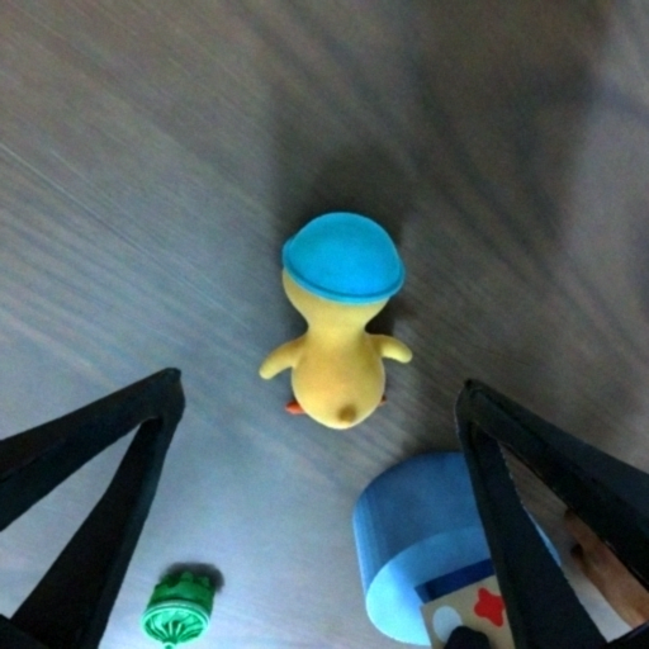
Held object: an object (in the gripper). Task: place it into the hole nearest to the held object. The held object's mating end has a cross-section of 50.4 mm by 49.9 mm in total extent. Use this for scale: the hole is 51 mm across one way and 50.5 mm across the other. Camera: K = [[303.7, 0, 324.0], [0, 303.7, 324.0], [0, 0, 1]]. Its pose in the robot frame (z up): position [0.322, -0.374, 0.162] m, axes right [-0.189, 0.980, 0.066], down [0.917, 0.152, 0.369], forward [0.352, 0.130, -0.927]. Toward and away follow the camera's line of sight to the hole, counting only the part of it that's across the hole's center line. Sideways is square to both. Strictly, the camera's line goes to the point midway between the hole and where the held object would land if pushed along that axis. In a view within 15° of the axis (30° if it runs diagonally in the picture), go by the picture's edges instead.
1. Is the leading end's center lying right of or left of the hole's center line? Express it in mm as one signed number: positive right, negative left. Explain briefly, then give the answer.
Leading end at (468, 609), hole at (463, 593)
Gap along the axis ≈ 7.7 mm
Pushed straight in, it lands at (462, 594)
Its miss has a component of 1.6 px left
Scale that way ≈ 1.61 px/mm
Offset = 1.6 / 1.61 = 1.0 mm
Answer: -1.0

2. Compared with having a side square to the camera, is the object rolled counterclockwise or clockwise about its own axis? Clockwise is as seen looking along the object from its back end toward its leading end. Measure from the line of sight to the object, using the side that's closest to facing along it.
counterclockwise

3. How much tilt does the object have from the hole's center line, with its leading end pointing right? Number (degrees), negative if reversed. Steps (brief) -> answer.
Leading end at (468, 609)
10 mm back along its center line: (478, 630)
If it were straight, that would be at (477, 631)
The difference has a component of 0.8 px right
At about 1.76 px/mm, that's 0.8 / 1.76 = 0.5 mm
Its back end leans asin(0.5 / 10) = 3° that way, so its leading end points left
Answer: -3

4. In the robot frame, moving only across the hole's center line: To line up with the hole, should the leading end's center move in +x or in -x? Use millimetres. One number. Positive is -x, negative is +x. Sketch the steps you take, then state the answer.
Move right ≈ 1.0 mm, along [-0.55, 0.83, 0.00]
Move away from the camera ≈ -0.3 mm, along [0.83, 0.55, 0.00]
x: 1.0 × -0.55 + -0.3 × 0.83 = -0.8 mm
Answer: 0.8

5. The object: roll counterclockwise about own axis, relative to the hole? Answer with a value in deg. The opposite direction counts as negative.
-1

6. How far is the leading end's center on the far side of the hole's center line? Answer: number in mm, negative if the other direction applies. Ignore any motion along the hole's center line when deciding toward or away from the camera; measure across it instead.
0.3

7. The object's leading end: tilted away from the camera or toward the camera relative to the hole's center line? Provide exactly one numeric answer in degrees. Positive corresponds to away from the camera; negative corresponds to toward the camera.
1

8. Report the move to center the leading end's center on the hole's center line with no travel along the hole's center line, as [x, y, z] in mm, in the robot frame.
[-0.8, 0.6, 0.0]

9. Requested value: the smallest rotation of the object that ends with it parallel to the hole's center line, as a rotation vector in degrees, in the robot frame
[2, 2, 0]

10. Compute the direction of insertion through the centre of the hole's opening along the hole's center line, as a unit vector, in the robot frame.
[0.00, 0.00, -1.00]

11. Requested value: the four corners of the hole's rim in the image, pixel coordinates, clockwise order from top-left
(411, 587), (492, 556), (512, 599), (438, 625)

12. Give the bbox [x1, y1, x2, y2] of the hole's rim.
[411, 556, 512, 625]

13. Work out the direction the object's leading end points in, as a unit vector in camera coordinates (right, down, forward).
[-0.10, -0.34, 0.94]
